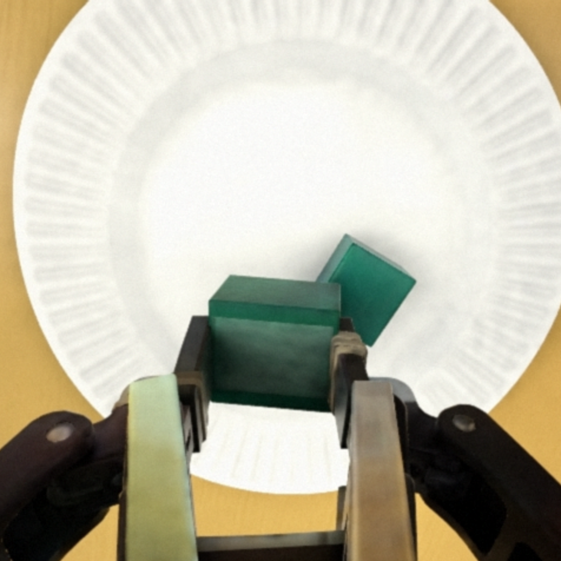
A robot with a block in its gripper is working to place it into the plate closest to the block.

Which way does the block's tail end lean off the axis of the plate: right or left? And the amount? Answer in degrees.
7° left

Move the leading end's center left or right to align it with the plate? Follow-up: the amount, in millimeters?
5 mm right

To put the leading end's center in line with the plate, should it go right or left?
Right

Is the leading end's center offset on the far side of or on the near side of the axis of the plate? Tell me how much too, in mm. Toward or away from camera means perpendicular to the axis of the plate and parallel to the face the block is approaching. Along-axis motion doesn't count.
22 mm to the far side

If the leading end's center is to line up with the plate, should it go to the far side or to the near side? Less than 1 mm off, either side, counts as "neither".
Near side

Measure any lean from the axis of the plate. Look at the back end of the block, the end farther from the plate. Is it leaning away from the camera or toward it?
Away

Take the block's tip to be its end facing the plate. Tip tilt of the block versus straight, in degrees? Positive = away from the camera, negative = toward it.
-3°

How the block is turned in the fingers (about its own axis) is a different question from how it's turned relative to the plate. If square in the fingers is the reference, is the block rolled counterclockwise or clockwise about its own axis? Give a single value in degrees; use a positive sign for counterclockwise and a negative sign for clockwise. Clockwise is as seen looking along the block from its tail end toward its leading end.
-1

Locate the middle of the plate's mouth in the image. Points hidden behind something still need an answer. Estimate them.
[296, 252]

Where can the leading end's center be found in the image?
[283, 324]

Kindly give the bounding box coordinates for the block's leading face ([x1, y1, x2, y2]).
[229, 273, 341, 372]

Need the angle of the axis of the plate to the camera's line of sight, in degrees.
12

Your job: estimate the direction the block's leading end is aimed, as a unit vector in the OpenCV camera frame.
[0.05, -0.32, 0.94]

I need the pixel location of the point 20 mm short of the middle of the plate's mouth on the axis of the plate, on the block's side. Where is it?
[297, 264]

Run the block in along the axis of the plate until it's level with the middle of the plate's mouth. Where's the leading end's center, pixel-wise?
[284, 303]

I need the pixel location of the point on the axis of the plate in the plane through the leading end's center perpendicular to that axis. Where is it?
[297, 266]
